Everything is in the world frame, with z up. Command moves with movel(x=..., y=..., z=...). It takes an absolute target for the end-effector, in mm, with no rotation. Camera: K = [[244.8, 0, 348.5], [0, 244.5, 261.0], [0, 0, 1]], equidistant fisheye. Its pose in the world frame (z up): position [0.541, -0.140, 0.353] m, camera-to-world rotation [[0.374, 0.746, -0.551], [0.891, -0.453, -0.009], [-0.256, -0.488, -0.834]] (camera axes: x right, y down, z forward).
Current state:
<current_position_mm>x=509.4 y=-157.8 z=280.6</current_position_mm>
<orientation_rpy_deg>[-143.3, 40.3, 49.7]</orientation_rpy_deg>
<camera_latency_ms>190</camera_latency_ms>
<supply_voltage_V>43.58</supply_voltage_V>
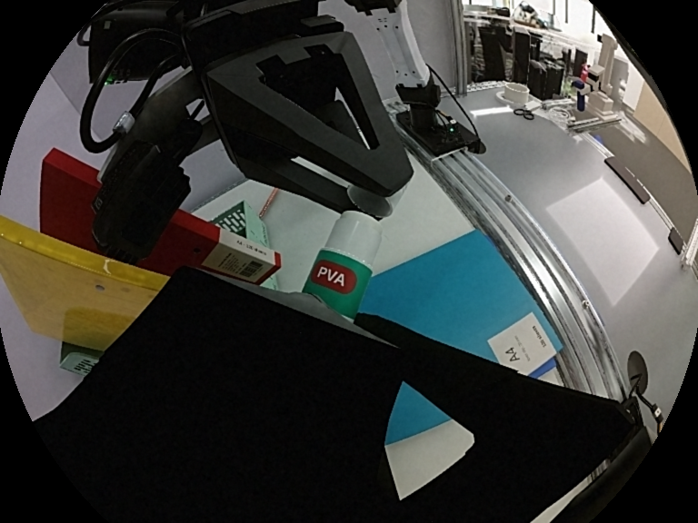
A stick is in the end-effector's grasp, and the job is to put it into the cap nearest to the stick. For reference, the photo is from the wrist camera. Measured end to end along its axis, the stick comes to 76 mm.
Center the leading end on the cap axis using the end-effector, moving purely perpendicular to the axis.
movel(x=507.1, y=-159.4, z=279.6)
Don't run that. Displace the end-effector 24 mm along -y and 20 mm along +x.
movel(x=529.4, y=-181.8, z=280.6)
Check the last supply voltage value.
43.58 V
